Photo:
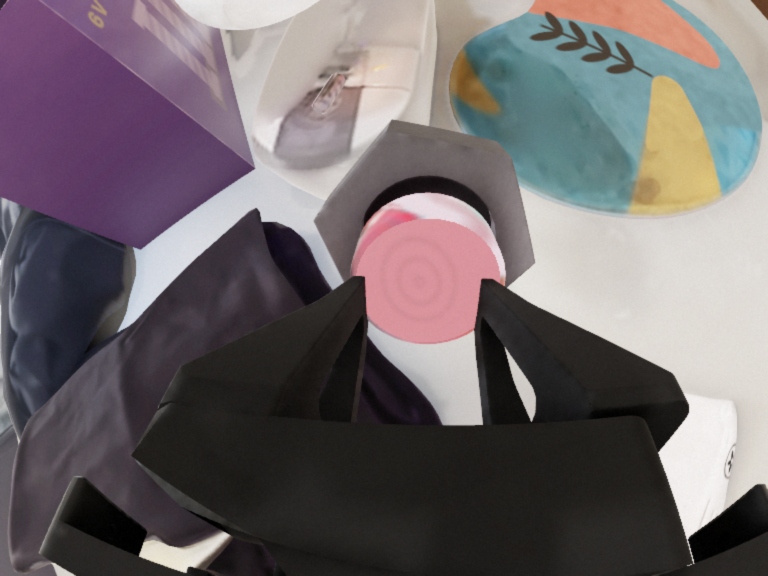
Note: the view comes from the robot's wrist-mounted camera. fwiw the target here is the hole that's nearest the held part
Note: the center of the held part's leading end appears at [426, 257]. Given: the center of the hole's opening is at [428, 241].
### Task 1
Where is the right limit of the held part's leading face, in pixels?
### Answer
[495, 255]
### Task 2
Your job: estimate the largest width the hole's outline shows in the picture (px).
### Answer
136
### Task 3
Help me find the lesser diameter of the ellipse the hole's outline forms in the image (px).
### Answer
122
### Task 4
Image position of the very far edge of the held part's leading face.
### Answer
[428, 314]
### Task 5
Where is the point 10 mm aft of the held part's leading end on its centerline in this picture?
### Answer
[427, 272]
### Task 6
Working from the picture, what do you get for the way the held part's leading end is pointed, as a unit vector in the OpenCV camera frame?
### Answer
[0.07, -0.54, 0.84]
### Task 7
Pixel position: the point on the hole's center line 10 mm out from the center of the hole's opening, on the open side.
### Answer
[428, 255]
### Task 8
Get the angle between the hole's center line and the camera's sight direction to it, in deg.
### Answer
26
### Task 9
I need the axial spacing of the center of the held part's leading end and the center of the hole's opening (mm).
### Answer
7.3
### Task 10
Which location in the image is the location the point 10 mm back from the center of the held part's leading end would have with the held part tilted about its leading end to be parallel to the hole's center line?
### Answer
[427, 272]
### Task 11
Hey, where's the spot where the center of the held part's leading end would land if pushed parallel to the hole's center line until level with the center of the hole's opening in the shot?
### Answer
[426, 247]
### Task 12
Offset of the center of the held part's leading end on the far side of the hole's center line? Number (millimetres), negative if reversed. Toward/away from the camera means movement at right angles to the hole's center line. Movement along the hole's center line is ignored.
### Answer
2.4
